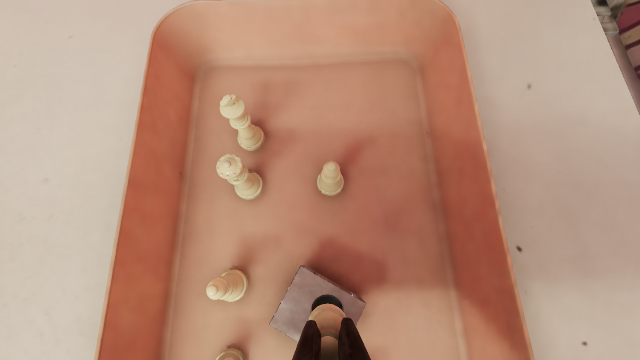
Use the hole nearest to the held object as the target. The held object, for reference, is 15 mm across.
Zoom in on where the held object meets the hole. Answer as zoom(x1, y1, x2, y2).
zoom(270, 240, 390, 360)
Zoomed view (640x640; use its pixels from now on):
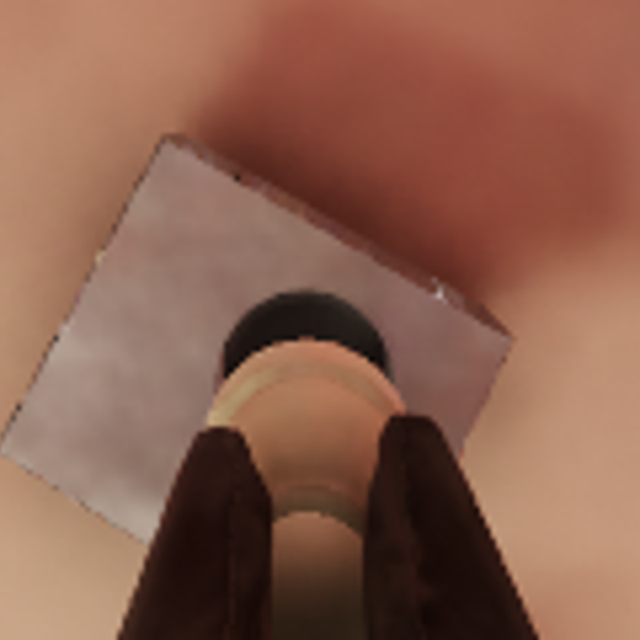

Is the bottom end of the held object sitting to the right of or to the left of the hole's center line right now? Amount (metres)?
0.000 m

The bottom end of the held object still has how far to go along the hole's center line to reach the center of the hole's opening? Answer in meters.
Unclear from nearly end-on: probably 0.026 to 0.042 m. A side view would help.

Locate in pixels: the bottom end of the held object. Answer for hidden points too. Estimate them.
(307, 444)

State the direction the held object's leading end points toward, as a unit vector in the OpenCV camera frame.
[0.03, 0.06, 1.00]

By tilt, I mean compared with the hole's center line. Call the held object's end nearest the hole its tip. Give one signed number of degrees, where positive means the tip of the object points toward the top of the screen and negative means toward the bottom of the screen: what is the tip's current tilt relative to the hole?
13.3

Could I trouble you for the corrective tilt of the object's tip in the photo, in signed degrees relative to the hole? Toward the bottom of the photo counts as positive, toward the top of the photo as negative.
+13.3°

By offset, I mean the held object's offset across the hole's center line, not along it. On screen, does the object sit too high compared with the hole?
Yes

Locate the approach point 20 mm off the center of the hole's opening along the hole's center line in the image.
(306, 435)

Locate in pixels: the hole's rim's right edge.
(395, 388)

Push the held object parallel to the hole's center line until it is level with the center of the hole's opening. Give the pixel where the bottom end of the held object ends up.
(305, 369)

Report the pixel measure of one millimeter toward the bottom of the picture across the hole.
11.8

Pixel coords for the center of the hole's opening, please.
(304, 388)
